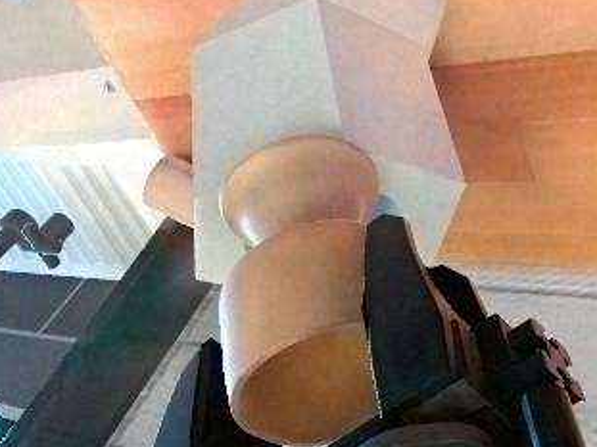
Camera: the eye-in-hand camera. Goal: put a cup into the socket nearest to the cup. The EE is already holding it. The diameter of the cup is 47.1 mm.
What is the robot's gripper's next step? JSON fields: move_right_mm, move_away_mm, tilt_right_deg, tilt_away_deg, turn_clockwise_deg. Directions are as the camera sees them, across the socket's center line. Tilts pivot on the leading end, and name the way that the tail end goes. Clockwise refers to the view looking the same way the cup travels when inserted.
{"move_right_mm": 5.4, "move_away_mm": 30.2, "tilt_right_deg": -3, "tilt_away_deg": 9, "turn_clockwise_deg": 0}
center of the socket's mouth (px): (325, 234)
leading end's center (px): (300, 193)
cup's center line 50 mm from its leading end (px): (336, 364)
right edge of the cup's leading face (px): (378, 177)
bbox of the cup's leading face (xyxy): [219, 132, 378, 246]
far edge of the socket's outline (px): (330, 273)
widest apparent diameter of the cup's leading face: 161 px
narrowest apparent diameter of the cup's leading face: 111 px
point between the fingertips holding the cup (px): (328, 314)
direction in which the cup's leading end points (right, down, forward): [-0.18, -0.58, 0.79]
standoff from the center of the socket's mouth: 3.9 mm
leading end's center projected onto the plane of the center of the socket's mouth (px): (298, 181)
